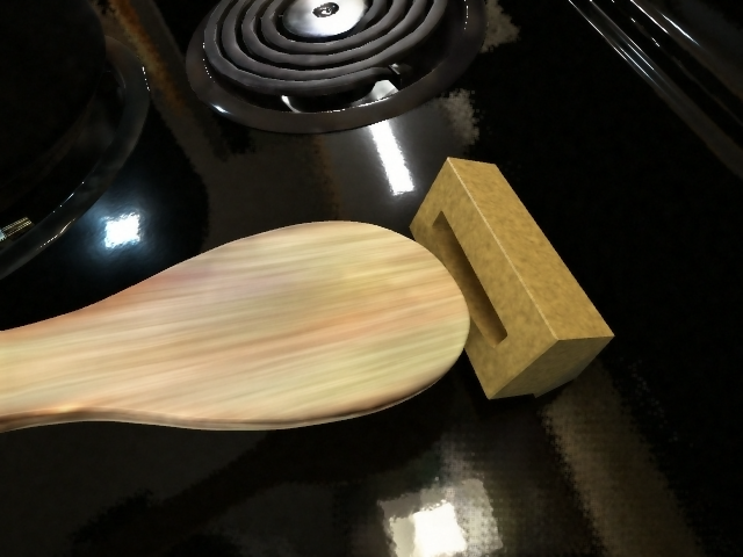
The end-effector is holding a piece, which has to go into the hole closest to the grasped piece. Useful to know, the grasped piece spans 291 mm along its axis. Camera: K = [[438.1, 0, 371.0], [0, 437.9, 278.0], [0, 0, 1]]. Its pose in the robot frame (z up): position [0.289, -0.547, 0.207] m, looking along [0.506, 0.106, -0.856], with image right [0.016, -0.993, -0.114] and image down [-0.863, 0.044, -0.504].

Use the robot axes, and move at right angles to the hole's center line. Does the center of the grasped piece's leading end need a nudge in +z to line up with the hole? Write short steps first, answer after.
Move down in the image ≈ -2.6 mm, along [-0.86, 0.05, -0.50]
Move away from the camera ≈ 4.9 mm, along [0.45, 0.53, -0.72]
z: -2.6 × -0.5 + 4.9 × -0.72 = -2.2 mm
So: no
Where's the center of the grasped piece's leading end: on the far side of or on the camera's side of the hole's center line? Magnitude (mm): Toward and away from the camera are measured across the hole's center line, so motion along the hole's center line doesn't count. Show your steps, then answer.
Leading end at (452,284), hole at (463,276)
Gap along the axis ≈ 7.5 mm
Pushed straight in, it lands at (472,284)
Its miss has a component of 9.7 px towards the camera
Scale that way ≈ 1.98 px/mm
Offset = 9.7 / 1.98 = 4.9 mm
So: camera's side, 4.9 mm
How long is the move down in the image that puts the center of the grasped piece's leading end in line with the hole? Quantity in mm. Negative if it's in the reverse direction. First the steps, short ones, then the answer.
Leading end at (452,284), hole at (463,276)
Gap along the axis ≈ 7.5 mm
Pushed straight in, it lands at (472,284)
Its miss has a component of 8.2 px down in the image
Scale that way ≈ 3.14 px/mm
Offset = 8.2 / 3.14 = 2.6 mm
So: -2.6
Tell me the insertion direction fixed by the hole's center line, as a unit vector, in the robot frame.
[0.23, -0.85, -0.48]
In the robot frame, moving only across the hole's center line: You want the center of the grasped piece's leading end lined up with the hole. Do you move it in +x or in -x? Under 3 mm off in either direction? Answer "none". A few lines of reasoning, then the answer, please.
Move down in the image ≈ -2.6 mm, along [-0.86, 0.05, -0.50]
Move away from the camera ≈ 4.9 mm, along [0.45, 0.53, -0.72]
x: -2.6 × -0.86 + 4.9 × 0.45 = 4.4 mm
So: +x
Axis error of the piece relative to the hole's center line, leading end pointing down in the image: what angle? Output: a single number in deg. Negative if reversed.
-9
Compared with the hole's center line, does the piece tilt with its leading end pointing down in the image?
no
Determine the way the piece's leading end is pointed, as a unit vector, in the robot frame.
[0.37, -0.84, -0.39]
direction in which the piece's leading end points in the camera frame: [0.89, -0.16, 0.43]
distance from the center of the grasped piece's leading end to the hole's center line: 5.5 mm
